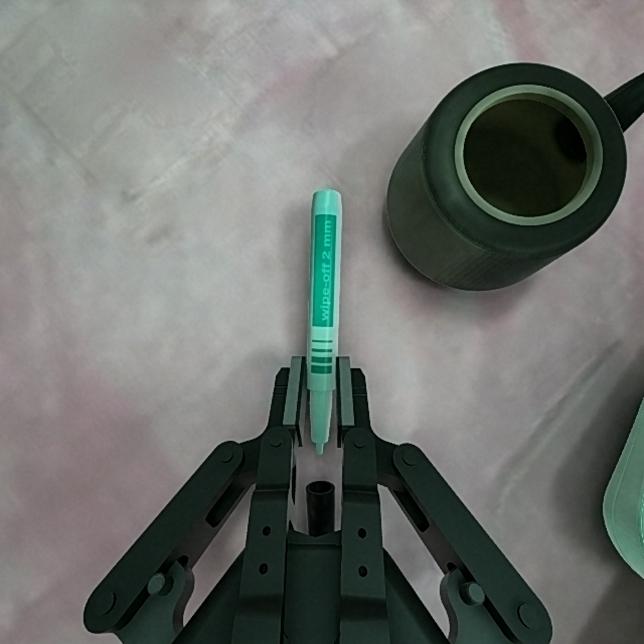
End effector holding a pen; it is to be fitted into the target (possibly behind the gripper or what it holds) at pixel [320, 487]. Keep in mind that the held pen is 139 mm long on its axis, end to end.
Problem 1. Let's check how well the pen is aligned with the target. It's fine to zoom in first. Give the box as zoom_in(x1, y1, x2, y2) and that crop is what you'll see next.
zoom_in(260, 390, 380, 510)
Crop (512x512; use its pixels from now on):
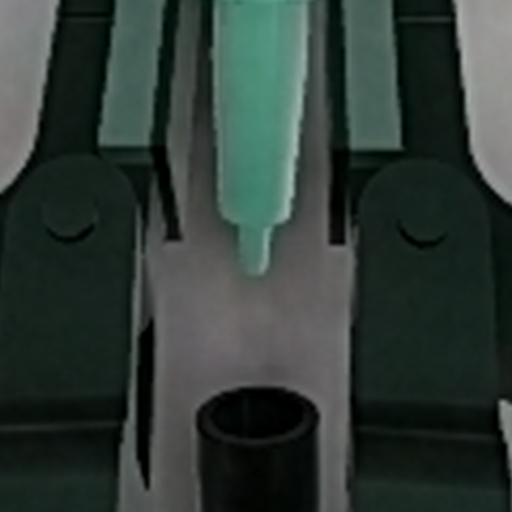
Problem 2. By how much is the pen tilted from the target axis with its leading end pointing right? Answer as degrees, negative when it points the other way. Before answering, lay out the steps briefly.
Leading end at (253, 273)
30 mm back along its center line: (260, 40)
If it were straight, that would be at (248, 34)
The difference has a component of 12.0 px right
At about 7.79 px/mm, that's 12.0 / 7.79 = 1.5 mm
Its rear end leans asin(1.5 / 30) = 3° that way, so its leading end points left
=> -3
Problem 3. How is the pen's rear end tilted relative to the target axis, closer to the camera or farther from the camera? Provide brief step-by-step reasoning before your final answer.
If it were straight, the pen would be seen about 70° from end-on
It's seen about 64° from end-on
Its rear end leans 70 - 64 = 6° closer to the camera, so its leading end points farther from the camera
=> closer
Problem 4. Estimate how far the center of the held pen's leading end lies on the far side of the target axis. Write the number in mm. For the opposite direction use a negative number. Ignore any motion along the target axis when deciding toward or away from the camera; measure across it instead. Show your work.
Leading end at (253, 273), target at (257, 414)
Gap along the axis ≈ 18.3 mm
Pushed straight in, it lands at (256, 421)
Its miss has a component of 6.5 px closer to the camera
Scale that way ≈ 3.85 px/mm
Offset = 6.5 / 3.85 = 1.7 mm
=> -1.7
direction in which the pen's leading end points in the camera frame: [-0.03, 1.00, 0.05]
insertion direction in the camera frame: [0.02, 1.00, -0.05]
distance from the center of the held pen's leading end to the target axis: 1.7 mm
